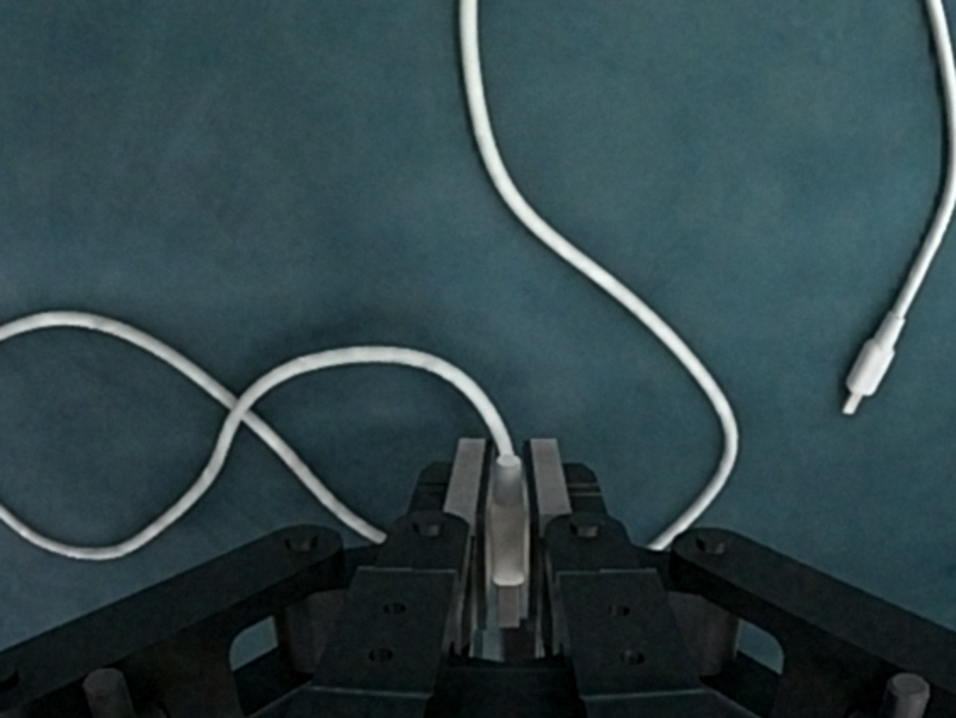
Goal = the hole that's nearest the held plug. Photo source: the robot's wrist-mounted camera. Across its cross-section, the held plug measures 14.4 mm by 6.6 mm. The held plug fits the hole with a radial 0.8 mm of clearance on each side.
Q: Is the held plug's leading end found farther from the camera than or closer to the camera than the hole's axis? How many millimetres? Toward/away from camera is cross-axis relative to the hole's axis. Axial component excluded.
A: farther, 0.1 mm

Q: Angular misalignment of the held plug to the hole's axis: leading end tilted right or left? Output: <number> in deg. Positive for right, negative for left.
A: -1

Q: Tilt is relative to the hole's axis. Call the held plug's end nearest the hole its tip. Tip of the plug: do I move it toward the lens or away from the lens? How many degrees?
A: Away from the lens, 6°

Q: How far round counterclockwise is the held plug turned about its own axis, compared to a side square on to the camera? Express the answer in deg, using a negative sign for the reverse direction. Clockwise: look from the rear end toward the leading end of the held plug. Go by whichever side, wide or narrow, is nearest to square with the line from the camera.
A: +2
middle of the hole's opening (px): (519, 647)
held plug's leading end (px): (507, 606)
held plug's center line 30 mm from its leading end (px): (508, 490)
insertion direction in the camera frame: [0.00, 0.84, 0.54]
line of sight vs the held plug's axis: 45°
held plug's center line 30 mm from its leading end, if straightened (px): (505, 500)
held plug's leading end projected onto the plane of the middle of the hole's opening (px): (508, 647)
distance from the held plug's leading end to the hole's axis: 2.5 mm
